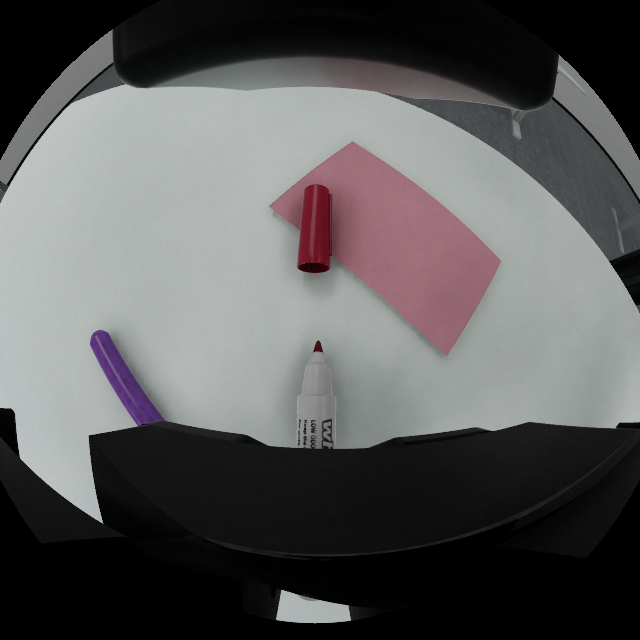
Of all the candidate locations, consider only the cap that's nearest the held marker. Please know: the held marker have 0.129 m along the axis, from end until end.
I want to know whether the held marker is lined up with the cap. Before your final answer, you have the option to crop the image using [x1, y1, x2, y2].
[190, 200, 410, 420]
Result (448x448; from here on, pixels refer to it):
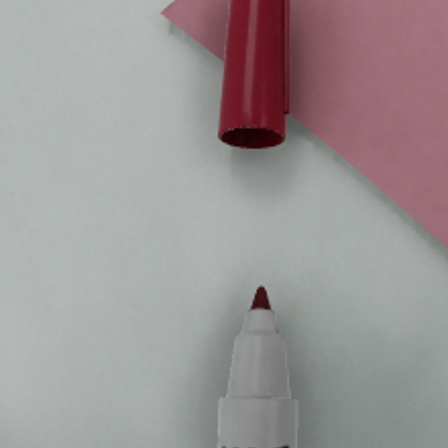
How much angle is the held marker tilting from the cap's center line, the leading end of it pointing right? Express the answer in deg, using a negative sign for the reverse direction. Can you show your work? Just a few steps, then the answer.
Leading end at [261, 284]
30 mm back along its center line: [257, 423]
If it were straight, that would be at [257, 419]
The difference has a component of 0.4 px left
At about 4.69 px/mm, that's 0.4 / 4.69 = 0.1 mm
Its back end leans asin(0.1 / 30) = 0° that way
Final answer: 0
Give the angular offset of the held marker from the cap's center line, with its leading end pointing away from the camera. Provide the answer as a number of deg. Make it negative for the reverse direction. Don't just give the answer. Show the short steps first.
If it were straight, the held marker would be seen about 87° from end-on
It's seen about 74° from end-on
Its back end leans 87 - 74 = 13° closer to the camera, so its leading end points farther from the camera
Final answer: +13
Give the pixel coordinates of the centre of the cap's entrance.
[251, 138]
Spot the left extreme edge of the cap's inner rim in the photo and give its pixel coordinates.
[221, 137]
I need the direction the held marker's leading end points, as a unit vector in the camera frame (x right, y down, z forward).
[0.02, -0.93, 0.36]
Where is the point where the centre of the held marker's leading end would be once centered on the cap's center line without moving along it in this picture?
[247, 283]
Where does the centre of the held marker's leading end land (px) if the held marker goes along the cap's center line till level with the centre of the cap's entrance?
[265, 141]
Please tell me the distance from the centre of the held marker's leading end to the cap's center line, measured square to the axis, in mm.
3.7
